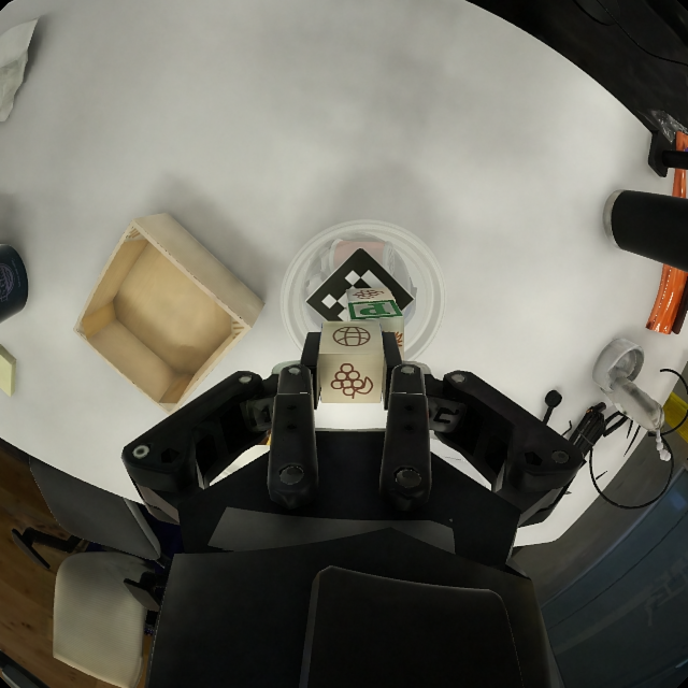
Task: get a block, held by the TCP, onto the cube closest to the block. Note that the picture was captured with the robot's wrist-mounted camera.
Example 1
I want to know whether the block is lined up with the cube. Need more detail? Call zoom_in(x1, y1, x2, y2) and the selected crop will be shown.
zoom_in(240, 260, 430, 450)
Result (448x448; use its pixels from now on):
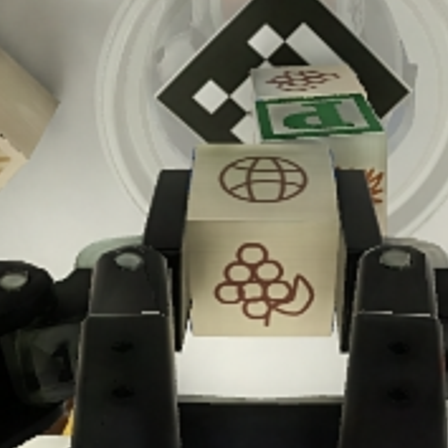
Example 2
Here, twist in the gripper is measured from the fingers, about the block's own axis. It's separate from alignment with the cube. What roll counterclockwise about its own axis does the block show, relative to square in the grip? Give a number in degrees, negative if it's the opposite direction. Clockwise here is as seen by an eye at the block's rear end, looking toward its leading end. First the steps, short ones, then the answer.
Across its leading end, its midline runs from (196, 199) to (327, 200)
Square in the fingers, that would run from (196, 199) to (327, 199)
So it's rolled about 0°
Final answer: 0
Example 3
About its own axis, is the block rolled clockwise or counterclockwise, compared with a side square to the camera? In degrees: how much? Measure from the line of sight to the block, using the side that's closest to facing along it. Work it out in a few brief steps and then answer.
Across its leading end, its midline runs from (196, 199) to (327, 200)
Square to the camera, that would run from (196, 200) to (327, 199)
So it's rolled about 1° clockwise
Final answer: clockwise, 1°
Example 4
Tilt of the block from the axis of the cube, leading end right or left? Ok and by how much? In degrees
right, 5°
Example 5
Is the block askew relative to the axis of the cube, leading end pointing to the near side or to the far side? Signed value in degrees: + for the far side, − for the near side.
-7
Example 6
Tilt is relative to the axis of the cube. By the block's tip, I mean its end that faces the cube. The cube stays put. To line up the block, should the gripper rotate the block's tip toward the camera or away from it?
Rotate the tip 7° away from the camera.
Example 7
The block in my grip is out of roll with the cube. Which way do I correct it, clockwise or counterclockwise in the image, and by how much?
Counterclockwise, by 4°.
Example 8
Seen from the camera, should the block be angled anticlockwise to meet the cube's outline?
Yes
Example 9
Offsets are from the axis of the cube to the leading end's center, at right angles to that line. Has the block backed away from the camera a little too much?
No
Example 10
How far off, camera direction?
5.3 mm too close to the camera.
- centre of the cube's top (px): (326, 194)
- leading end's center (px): (262, 199)
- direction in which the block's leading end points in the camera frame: [0.01, -0.55, 0.84]
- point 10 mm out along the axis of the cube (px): (332, 213)
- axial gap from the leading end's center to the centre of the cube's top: 5.6 mm
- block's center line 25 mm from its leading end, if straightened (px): (270, 254)
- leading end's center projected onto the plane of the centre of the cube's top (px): (260, 189)
